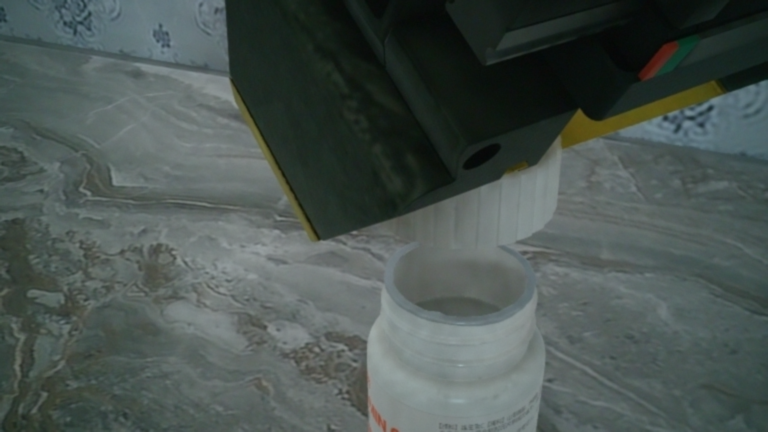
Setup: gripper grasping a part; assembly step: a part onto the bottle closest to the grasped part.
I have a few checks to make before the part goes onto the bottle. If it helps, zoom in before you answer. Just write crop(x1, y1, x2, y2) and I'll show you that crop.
crop(390, 40, 740, 390)
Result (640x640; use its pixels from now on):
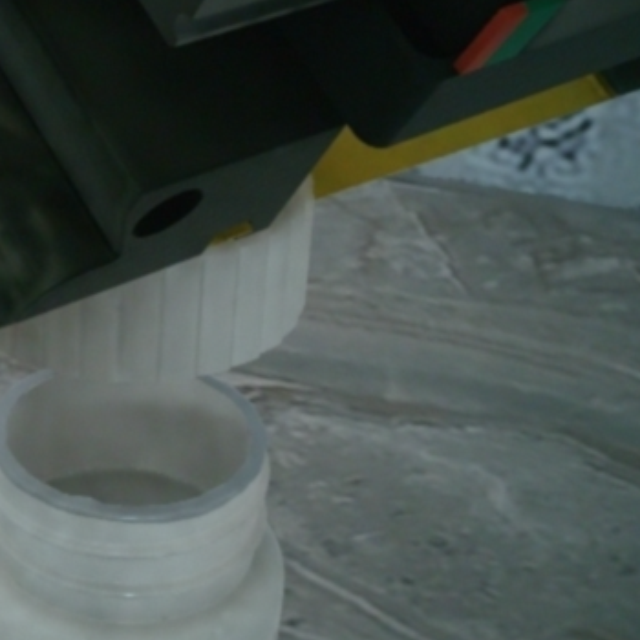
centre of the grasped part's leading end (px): [127, 284]
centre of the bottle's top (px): [127, 429]
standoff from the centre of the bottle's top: 23.3 mm
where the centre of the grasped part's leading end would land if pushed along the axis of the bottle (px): [119, 444]
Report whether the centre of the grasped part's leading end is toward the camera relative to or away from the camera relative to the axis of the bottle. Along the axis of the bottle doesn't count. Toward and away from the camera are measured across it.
toward
